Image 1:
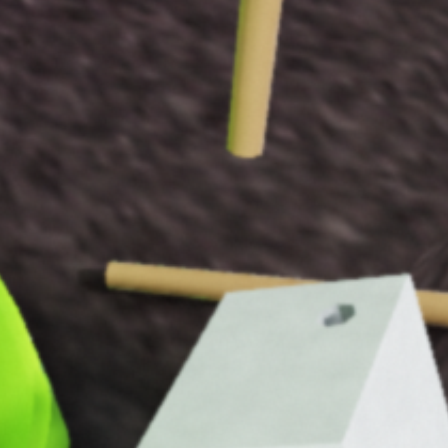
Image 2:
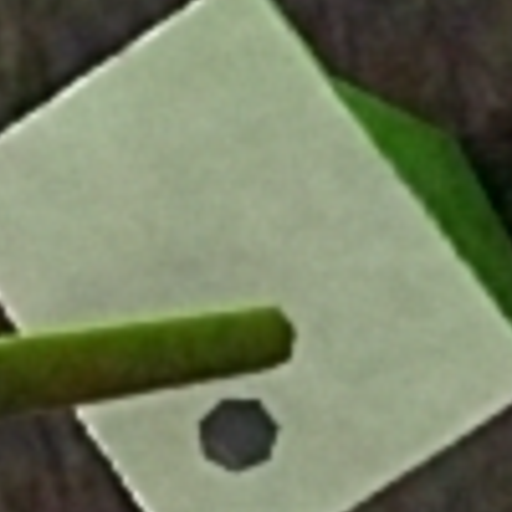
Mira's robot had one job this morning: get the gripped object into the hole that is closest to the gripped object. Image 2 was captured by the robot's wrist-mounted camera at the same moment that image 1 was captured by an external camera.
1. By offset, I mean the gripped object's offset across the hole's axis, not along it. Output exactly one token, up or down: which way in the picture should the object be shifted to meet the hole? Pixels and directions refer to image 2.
down
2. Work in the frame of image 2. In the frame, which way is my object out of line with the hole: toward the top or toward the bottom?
top
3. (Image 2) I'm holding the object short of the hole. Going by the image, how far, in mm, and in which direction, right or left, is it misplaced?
6.8 mm, right
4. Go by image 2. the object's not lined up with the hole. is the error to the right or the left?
to the right
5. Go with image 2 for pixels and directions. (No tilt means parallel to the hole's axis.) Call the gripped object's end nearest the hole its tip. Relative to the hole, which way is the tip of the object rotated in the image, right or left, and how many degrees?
Right, 17.8 degrees
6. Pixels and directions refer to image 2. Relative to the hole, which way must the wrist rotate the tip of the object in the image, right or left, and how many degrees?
Left, 17.8 degrees
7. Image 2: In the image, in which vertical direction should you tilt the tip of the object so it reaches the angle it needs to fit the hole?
Down
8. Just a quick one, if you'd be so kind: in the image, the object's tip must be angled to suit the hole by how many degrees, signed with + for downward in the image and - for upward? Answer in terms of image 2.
+14.3°
